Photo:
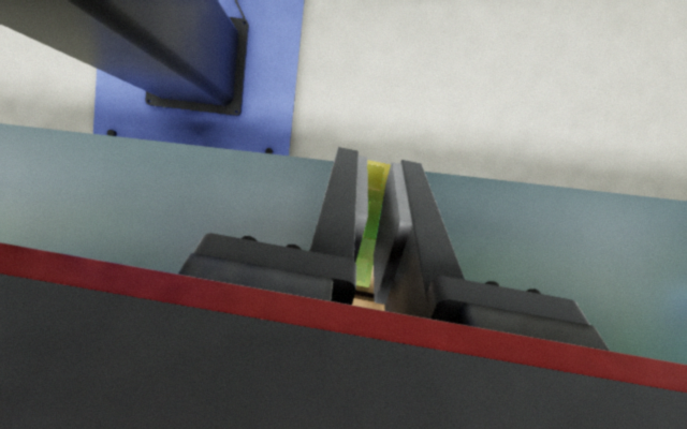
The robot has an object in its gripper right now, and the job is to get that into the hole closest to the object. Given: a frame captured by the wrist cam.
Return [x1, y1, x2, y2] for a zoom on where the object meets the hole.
[290, 180, 420, 310]
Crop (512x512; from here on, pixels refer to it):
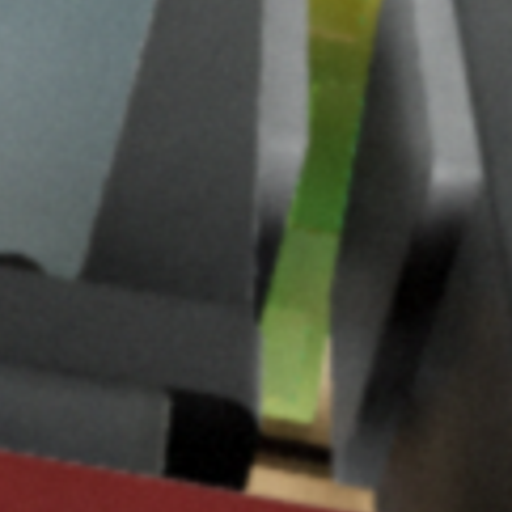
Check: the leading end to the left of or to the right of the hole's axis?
left
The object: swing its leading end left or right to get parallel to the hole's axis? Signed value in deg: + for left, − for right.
2
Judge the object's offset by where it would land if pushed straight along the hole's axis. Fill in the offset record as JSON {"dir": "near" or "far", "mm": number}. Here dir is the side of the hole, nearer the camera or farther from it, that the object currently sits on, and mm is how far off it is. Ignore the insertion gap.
{"dir": "far", "mm": 2.3}
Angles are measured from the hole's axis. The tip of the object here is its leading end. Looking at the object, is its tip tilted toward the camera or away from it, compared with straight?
toward
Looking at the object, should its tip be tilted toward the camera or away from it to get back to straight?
away
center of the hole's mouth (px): [289, 448]
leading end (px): [259, 414]
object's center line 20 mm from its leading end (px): [303, 166]
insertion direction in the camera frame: [-0.20, 0.98, 0.09]
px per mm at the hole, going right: 13.0
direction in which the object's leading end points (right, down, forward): [-0.18, 0.98, -0.11]
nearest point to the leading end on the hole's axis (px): [293, 430]
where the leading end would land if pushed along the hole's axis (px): [255, 432]
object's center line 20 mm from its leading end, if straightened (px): [311, 168]
